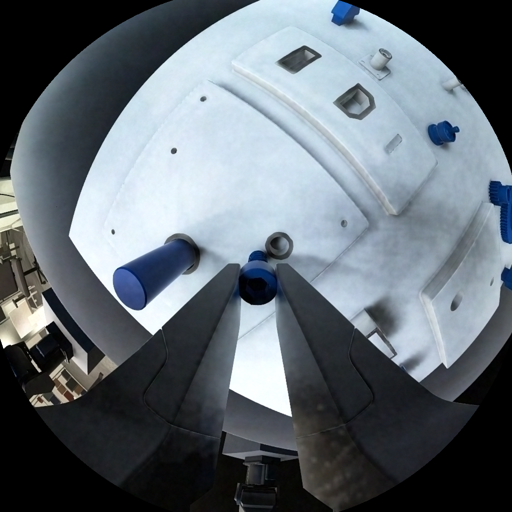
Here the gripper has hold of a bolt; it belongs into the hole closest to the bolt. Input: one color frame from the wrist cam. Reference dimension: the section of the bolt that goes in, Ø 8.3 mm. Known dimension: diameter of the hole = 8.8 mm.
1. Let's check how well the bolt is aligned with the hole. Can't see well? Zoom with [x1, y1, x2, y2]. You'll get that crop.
[200, 200, 300, 300]
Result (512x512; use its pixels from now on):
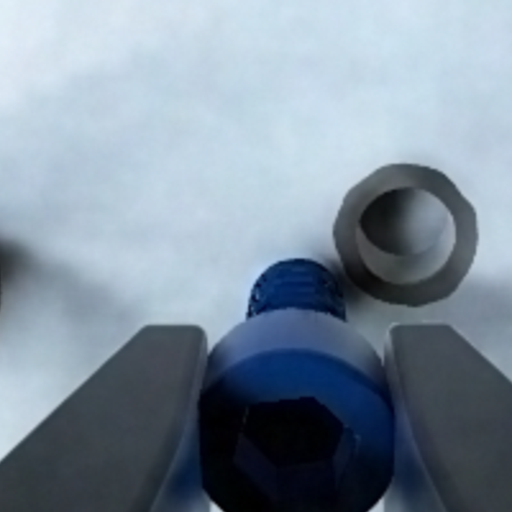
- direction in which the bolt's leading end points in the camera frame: [0.01, -0.30, 0.95]
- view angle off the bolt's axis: 18°
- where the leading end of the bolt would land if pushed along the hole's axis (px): (299, 294)
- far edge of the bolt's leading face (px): (294, 346)
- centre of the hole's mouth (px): (406, 236)
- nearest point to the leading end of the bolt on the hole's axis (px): (407, 243)
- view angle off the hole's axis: 14°
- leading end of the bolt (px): (297, 301)
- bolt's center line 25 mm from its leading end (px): (295, 426)
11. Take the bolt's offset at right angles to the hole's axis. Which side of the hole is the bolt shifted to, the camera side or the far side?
The far side, 6 mm.
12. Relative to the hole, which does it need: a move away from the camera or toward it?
toward
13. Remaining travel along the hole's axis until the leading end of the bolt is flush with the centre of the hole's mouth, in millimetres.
Unclear from nearly end-on: about 0 to 8 mm. A side view would settle it.
